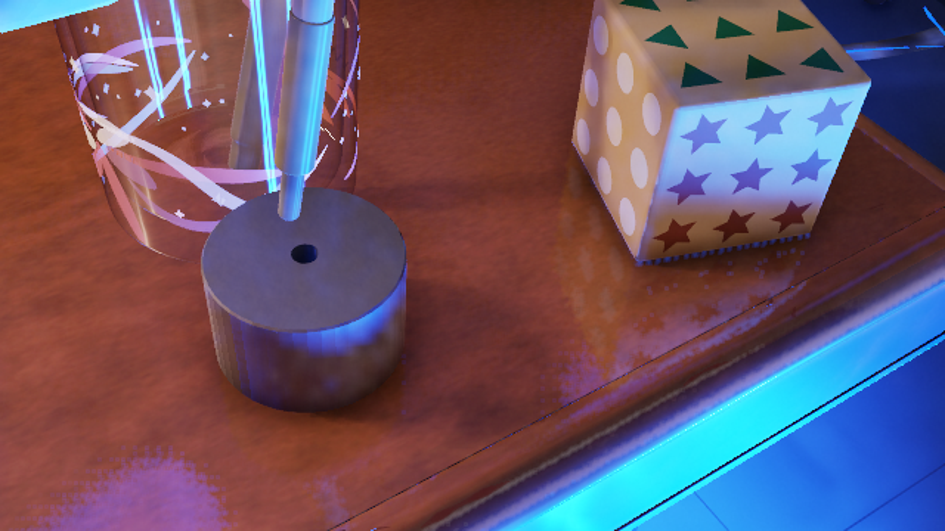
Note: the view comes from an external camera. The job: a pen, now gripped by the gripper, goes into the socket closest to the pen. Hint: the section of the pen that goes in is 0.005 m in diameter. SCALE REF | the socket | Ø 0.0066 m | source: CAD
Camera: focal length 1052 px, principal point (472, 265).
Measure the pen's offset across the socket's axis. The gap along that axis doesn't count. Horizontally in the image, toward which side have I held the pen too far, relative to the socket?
The left.

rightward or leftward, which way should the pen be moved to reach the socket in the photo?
rightward

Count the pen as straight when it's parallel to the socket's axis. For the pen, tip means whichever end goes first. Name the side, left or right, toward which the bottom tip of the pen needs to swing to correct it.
right

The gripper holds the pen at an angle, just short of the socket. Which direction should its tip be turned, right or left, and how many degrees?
Right, 8.8 degrees

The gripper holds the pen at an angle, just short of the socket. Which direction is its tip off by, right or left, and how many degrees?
Left, 8.8 degrees

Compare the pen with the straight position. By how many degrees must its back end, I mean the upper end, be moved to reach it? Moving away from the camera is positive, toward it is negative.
-2.9°

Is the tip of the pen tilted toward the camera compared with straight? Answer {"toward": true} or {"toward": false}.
{"toward": true}

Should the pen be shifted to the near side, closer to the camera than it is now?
No
